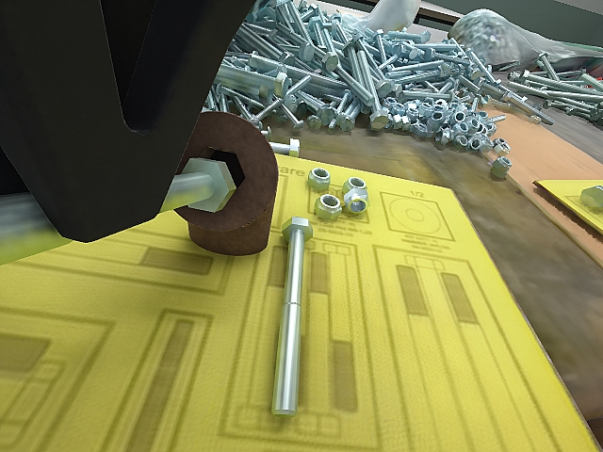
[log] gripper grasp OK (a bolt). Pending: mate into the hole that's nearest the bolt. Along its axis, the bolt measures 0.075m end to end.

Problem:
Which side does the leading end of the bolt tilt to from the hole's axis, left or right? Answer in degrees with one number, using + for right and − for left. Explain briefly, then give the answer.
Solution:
Leading end at [212, 183]
30 mm back along its center line: [126, 202]
If it were straight, that would be at [169, 188]
The difference has a component of 47.2 px left
At about 5.97 px/mm, that's 47.2 / 5.97 = 7.9 mm
Its rear end leans asin(7.9 / 30) = 15° that way, so its leading end points right
Final answer: 15

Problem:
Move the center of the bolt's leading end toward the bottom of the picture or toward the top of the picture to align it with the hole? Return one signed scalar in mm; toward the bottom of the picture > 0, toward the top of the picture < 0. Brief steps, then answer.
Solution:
Leading end at [212, 183], hole at [218, 173]
Gap along the axis ≈ 5.8 mm
Pushed straight in, it lands at [217, 183]
Its miss has a component of 9.7 px toward the bottom of the picture
Scale that way ≈ 3.4 px/mm
Offset = 9.7 / 3.4 = 2.9 mm
Final answer: -2.9

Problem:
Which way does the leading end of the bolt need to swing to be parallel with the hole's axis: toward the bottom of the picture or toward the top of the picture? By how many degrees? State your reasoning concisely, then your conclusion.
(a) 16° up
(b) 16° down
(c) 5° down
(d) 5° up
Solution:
Leading end at [212, 183]
30 mm back along its center line: [126, 202]
If it were straight, that would be at [169, 188]
The difference has a component of 14.4 px toward the bottom of the picture
At about 5.81 px/mm, that's 14.4 / 5.81 = 2.5 mm
Its rear end leans asin(2.5 / 30) = 5° that way, so its leading end points toward the top of the picture
Final answer: c

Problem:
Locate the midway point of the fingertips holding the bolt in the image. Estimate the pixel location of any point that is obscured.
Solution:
[91, 223]

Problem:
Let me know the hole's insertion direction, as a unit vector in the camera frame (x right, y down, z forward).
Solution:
[-0.07, -0.18, 0.98]

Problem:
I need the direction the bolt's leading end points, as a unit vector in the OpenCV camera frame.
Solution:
[0.20, -0.26, 0.95]

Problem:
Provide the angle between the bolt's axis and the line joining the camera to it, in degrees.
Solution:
30
